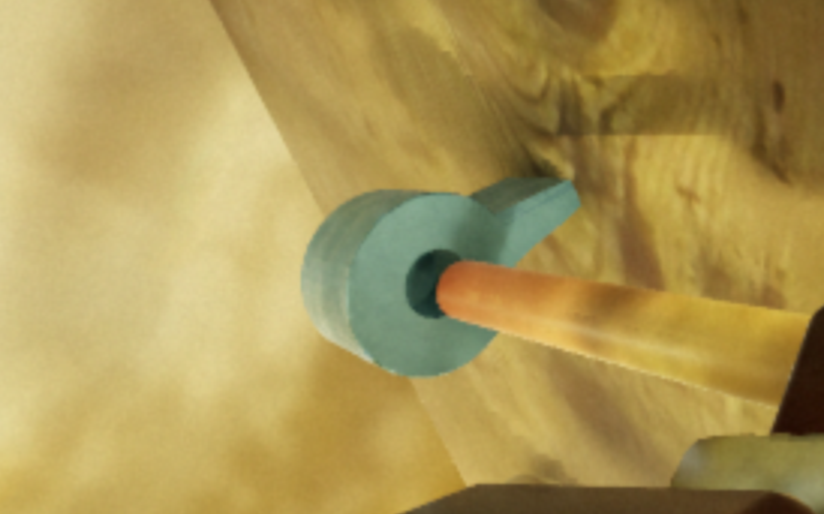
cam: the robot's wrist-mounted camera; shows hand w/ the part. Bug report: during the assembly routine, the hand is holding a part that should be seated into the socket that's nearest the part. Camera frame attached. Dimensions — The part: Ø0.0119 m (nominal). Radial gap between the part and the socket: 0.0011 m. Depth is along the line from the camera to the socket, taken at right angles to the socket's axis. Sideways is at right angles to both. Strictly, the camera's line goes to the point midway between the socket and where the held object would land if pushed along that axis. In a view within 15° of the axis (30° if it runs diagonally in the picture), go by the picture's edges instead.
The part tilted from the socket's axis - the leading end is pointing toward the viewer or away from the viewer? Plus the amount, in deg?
Toward, 1 degree
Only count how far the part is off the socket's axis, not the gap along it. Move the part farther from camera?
No
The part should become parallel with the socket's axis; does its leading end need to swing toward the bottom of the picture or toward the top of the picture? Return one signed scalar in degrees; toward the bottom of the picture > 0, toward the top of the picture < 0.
-1
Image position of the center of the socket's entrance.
[437, 283]
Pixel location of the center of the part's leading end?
[458, 288]
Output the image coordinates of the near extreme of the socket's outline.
[406, 275]
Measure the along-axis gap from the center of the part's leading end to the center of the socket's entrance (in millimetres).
0.1 mm
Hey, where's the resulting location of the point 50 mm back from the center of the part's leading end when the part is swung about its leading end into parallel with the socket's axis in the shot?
[585, 321]
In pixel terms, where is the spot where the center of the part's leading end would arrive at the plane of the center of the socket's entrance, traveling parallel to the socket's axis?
[458, 288]
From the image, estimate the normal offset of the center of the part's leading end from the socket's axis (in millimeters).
4.9 mm
